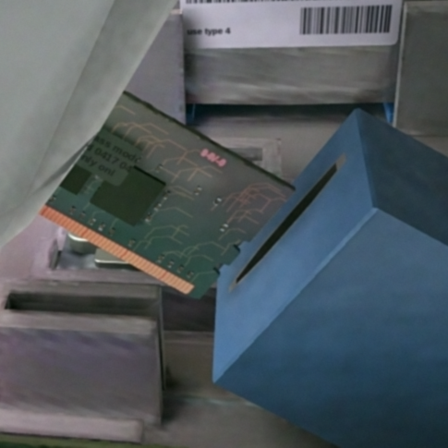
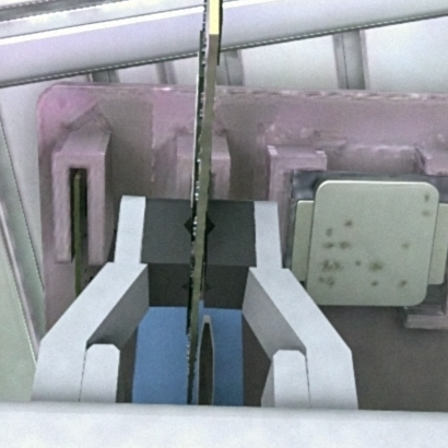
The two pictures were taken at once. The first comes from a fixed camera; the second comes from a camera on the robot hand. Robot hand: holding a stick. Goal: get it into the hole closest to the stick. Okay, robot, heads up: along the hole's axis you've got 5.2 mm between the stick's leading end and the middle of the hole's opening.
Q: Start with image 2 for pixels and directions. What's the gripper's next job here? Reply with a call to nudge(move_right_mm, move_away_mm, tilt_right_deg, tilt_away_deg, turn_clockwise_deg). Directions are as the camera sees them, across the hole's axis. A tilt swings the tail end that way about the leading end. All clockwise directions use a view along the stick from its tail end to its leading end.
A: nudge(4.6, -4.6, -1, 1, 0)
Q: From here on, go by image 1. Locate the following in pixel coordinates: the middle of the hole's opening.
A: (283, 227)
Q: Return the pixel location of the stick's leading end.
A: (244, 246)
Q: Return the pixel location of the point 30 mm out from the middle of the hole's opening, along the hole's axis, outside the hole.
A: (140, 151)
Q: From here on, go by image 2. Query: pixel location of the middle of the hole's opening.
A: (205, 373)
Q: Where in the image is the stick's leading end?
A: (190, 349)
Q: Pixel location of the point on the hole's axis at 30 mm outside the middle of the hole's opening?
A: (209, 325)
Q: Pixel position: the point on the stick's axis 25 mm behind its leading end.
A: (193, 309)
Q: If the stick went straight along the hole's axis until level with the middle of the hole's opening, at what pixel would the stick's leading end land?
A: (190, 357)
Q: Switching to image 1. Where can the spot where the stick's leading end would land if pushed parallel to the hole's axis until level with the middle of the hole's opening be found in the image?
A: (269, 259)
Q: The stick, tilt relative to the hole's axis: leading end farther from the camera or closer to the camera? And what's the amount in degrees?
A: 0°
